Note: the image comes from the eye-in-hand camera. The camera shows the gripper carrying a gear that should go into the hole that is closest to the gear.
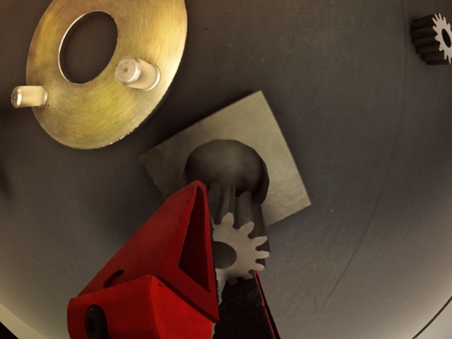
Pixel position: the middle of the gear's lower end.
[221, 220]

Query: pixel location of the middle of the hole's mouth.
[223, 184]

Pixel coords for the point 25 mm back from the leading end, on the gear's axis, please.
[217, 254]

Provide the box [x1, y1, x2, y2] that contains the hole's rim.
[178, 139, 268, 223]

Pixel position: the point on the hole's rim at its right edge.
[269, 186]

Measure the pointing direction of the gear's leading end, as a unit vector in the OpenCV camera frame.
[0.06, -0.34, 0.94]

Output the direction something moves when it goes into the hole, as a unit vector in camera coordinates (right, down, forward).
[0.01, -0.30, 0.95]

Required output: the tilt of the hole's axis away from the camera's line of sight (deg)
22°

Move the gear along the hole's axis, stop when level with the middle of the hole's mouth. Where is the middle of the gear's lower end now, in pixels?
[222, 215]

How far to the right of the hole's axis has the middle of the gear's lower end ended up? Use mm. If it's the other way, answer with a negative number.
-0.2

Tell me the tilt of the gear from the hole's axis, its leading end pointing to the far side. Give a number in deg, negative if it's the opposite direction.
-3

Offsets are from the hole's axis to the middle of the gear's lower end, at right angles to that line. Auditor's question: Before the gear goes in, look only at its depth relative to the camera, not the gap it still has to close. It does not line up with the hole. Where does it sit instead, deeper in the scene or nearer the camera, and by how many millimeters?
Deeper in the scene, 17.4 mm

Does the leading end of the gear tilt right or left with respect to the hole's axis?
Right

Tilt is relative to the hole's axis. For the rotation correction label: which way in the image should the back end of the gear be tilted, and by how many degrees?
Right, 3°
